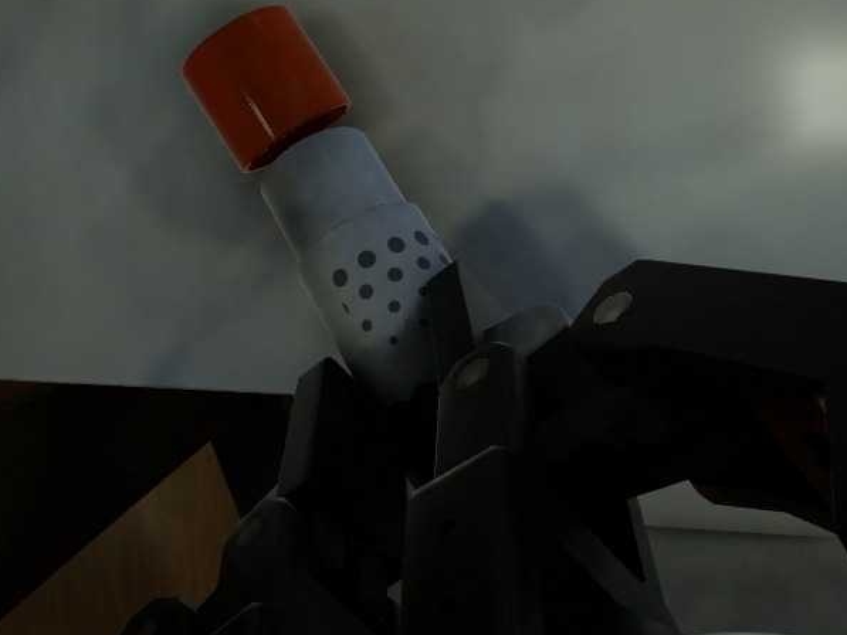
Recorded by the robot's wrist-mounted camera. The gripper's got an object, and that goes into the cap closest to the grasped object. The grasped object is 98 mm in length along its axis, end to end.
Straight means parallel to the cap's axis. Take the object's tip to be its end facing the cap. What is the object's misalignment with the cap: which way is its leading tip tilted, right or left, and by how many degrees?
Right, 3 degrees

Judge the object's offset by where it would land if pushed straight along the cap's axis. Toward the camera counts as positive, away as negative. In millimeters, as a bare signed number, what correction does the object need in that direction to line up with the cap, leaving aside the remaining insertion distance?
-9.6

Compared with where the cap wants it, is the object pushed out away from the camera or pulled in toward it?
Pulled in

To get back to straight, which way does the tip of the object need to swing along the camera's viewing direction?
Toward the camera
